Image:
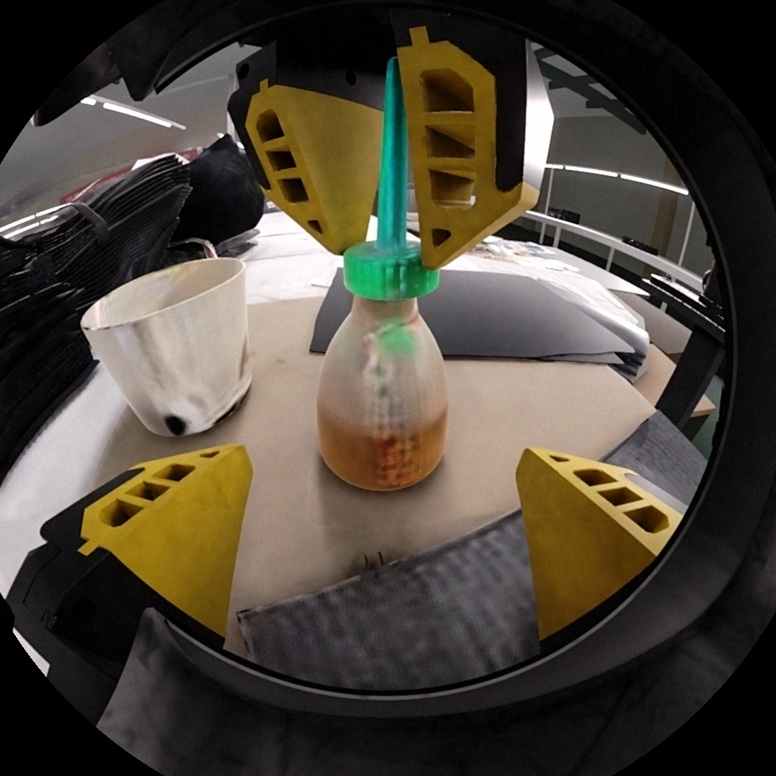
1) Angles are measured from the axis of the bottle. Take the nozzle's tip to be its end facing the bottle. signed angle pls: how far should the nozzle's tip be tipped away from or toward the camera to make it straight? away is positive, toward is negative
-3°

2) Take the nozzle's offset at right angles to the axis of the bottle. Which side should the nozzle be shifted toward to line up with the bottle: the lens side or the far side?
the far side

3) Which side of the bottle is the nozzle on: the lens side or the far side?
the lens side

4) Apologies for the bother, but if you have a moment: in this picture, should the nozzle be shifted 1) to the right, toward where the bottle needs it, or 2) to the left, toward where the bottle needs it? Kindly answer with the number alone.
2

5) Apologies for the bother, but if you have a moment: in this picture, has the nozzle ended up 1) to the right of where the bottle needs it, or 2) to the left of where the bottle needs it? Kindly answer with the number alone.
1

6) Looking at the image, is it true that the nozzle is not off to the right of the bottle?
No

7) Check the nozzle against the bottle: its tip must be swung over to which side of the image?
Left

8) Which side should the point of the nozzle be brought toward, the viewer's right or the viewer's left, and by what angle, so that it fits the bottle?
The viewer's left, 3°
